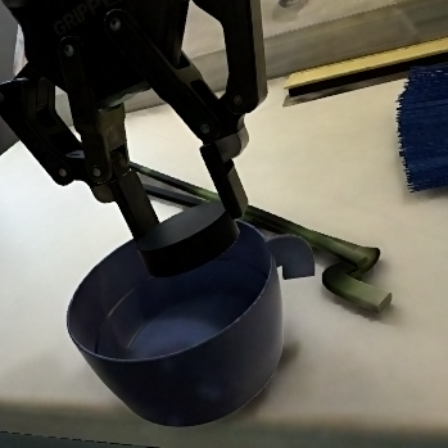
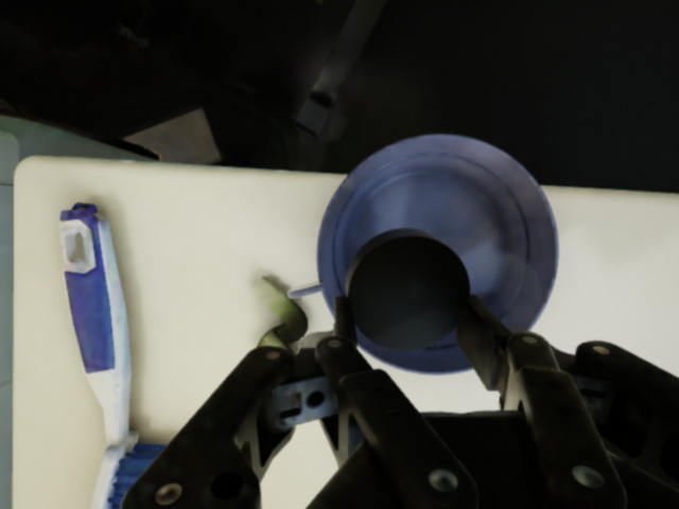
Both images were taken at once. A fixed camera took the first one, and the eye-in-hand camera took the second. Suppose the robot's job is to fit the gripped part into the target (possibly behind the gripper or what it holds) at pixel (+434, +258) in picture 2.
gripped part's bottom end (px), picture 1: (193, 250)
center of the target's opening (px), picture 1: (167, 278)
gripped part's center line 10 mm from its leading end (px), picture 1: (185, 233)
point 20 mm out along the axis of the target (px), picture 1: (153, 246)
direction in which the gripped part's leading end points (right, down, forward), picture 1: [0.42, 0.87, 0.24]
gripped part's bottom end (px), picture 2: (402, 283)
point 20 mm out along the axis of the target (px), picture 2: (439, 263)
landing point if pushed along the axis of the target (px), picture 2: (401, 280)
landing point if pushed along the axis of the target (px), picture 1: (198, 261)
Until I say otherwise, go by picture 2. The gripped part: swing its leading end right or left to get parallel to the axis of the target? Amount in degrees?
9.7° right
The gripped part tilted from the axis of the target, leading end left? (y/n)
yes
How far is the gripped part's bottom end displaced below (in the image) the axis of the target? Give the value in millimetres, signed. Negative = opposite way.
+10.4
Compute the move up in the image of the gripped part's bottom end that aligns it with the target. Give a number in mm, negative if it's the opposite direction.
+10.4
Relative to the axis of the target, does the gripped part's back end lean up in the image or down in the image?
down
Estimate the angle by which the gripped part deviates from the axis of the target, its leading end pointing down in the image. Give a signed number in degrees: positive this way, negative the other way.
-10.7
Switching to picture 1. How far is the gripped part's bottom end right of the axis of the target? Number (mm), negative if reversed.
+17.2
